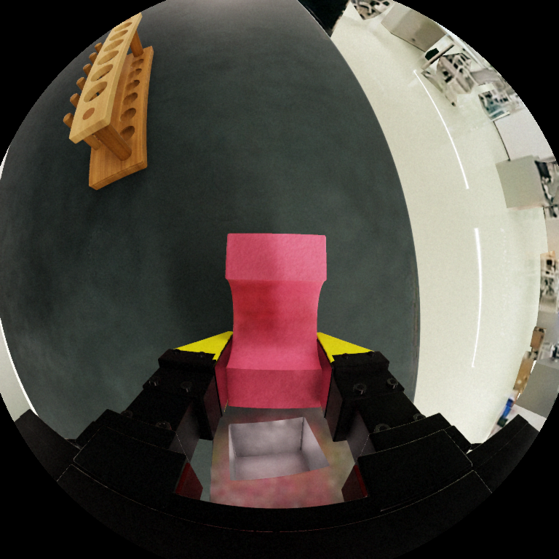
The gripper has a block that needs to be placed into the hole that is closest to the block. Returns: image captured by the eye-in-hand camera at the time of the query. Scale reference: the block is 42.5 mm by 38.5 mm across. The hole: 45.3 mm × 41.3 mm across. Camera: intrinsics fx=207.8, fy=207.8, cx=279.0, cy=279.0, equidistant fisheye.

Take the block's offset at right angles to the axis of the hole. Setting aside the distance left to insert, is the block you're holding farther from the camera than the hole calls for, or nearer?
Farther
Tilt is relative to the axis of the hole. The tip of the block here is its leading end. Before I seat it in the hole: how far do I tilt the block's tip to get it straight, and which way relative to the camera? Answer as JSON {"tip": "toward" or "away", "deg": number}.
{"tip": "away", "deg": 7}
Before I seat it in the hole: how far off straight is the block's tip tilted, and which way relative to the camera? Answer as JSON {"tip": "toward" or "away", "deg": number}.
{"tip": "toward", "deg": 7}
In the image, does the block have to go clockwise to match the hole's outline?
No.
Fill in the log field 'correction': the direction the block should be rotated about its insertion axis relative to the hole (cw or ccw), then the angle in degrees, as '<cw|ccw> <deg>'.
ccw 10
